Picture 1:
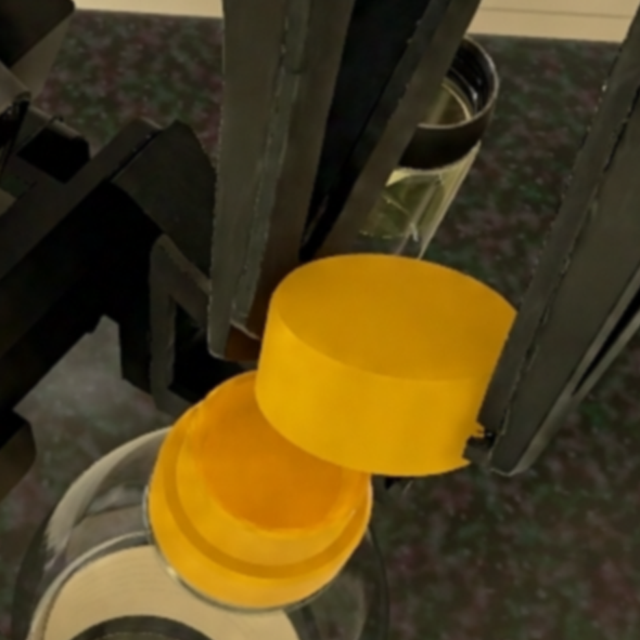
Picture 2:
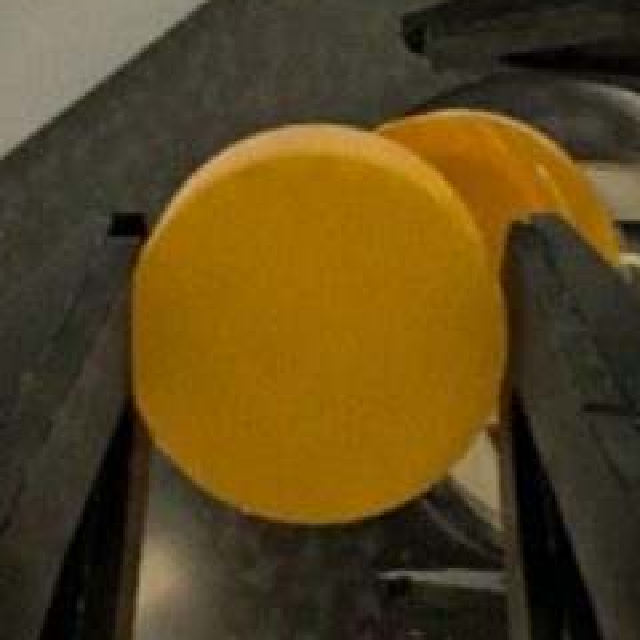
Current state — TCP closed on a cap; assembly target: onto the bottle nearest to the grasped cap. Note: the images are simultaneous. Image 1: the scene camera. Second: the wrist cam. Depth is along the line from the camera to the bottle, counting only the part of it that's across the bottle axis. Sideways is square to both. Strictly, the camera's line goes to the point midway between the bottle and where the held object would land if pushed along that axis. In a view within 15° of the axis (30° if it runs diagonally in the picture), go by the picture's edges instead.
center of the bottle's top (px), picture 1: (280, 449)
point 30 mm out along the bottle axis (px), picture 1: (338, 329)
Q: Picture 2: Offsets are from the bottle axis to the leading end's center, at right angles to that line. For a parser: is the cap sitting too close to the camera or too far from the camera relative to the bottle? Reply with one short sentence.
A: It is too far from the camera.
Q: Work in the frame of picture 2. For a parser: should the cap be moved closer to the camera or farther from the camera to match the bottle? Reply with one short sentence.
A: It should be moved closer to the camera.
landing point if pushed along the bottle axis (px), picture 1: (347, 444)
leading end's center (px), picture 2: (317, 296)
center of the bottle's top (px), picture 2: (427, 243)
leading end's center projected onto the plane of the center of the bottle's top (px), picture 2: (357, 311)
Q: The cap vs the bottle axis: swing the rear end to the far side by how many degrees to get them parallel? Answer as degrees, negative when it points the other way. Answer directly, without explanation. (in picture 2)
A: 25
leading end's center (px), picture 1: (374, 401)
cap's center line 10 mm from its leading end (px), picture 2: (315, 331)
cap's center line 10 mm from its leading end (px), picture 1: (392, 330)
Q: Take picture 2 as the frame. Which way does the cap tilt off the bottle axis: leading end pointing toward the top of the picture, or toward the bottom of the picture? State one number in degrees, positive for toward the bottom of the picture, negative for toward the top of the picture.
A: -12
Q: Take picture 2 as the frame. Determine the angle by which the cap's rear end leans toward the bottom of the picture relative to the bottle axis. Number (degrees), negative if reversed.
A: 12
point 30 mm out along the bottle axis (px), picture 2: (333, 178)
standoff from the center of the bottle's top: 12.3 mm
